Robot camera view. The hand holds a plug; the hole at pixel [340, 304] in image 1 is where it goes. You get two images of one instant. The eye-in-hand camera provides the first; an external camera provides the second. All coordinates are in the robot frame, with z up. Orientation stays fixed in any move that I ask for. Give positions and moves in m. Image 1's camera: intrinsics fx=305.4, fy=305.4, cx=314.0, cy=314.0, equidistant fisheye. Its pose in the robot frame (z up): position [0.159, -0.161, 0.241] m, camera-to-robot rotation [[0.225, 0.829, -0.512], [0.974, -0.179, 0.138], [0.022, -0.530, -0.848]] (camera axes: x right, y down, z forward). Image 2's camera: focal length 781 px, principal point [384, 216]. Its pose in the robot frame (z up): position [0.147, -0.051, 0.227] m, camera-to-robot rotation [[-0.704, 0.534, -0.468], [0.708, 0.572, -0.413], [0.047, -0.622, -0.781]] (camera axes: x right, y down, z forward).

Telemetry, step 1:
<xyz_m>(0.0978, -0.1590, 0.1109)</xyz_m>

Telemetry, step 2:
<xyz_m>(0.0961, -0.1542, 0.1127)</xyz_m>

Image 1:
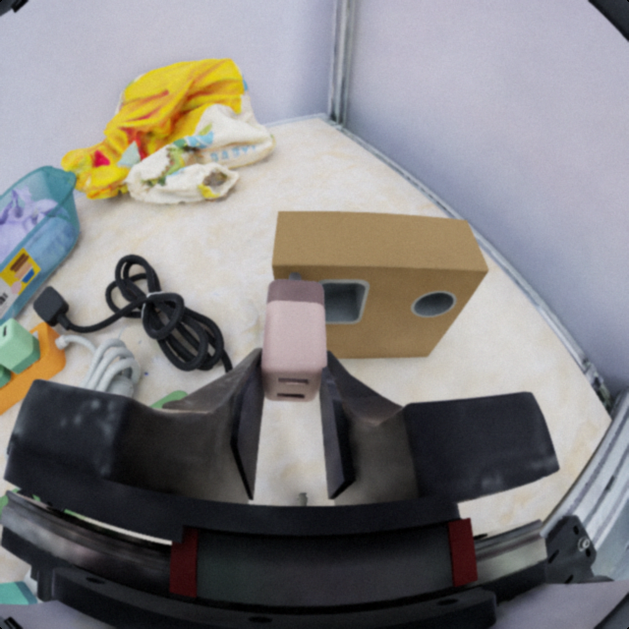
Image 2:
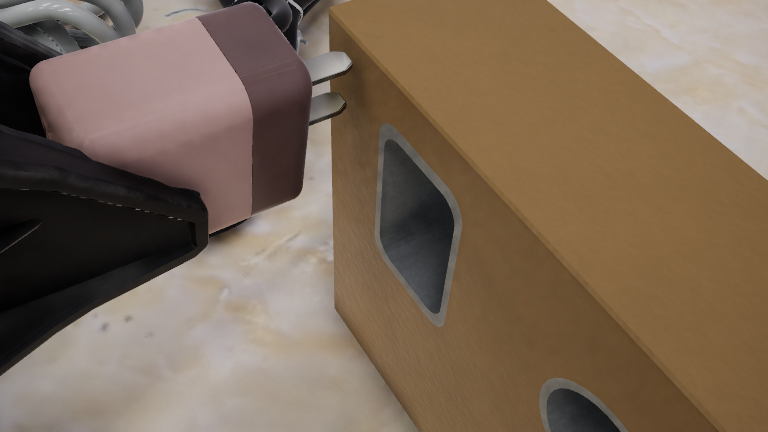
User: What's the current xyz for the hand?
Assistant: (0.0961, -0.1542, 0.1127)
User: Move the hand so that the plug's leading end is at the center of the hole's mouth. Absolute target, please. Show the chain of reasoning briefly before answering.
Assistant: Now at (0.0961, -0.1542, 0.1127)
Move by (0.0043, 0.0272, -0.0250)
x: 0.0961 + 0.0043 = 0.1004
y: -0.1542 + 0.0272 = -0.1270
z: 0.1127 - 0.0250 = 0.0877
Answer: (0.1004, -0.1270, 0.0877)
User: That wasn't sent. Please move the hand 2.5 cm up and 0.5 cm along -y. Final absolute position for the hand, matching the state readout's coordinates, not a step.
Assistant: (0.0961, -0.1592, 0.1377)
